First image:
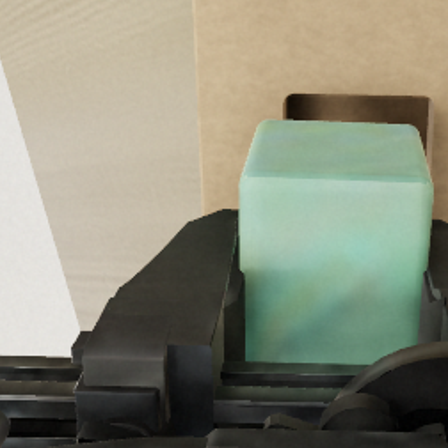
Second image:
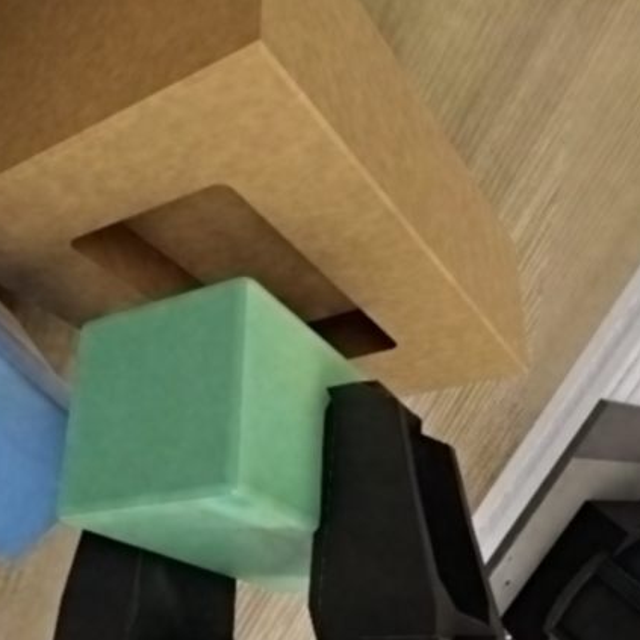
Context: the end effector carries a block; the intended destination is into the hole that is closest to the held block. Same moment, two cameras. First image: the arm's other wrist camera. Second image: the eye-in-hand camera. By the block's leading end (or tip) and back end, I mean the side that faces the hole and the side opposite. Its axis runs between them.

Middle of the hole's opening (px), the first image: (355, 232)
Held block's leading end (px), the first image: (333, 265)
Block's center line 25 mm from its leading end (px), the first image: (331, 332)
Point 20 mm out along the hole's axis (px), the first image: (356, 275)
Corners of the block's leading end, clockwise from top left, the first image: (256, 116), (420, 122), (400, 394), (256, 389)
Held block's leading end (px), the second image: (267, 374)
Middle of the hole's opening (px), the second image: (249, 299)
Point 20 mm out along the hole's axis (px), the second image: (245, 406)
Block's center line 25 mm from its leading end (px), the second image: (262, 524)
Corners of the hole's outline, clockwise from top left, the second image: (65, 243), (221, 177), (401, 346), (268, 378)
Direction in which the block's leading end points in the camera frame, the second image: [0.05, -0.92, 0.39]
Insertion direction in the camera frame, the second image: [0.05, -0.92, 0.39]
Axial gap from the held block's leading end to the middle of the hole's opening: 15.4 mm
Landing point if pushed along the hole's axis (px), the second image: (270, 292)
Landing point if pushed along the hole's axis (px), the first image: (334, 232)
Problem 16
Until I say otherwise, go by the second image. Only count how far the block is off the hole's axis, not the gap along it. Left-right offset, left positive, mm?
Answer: -3.5 mm
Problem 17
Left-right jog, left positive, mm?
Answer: 3.5 mm
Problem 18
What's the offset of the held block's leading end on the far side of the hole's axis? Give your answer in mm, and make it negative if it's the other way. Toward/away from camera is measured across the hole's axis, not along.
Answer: -2.7
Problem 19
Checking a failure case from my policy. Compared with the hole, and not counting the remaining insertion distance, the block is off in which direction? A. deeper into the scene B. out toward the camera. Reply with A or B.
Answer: B
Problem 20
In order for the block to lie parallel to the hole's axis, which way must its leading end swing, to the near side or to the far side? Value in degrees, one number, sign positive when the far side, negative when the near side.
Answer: 0
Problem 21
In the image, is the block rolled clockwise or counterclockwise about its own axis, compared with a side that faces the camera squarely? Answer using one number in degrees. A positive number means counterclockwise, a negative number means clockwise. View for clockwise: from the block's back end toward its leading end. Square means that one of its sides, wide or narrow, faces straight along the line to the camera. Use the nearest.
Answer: +32
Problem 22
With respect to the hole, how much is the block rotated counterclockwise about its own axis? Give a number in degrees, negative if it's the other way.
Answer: -1
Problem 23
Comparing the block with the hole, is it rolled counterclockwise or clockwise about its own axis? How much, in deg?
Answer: Clockwise, 1°
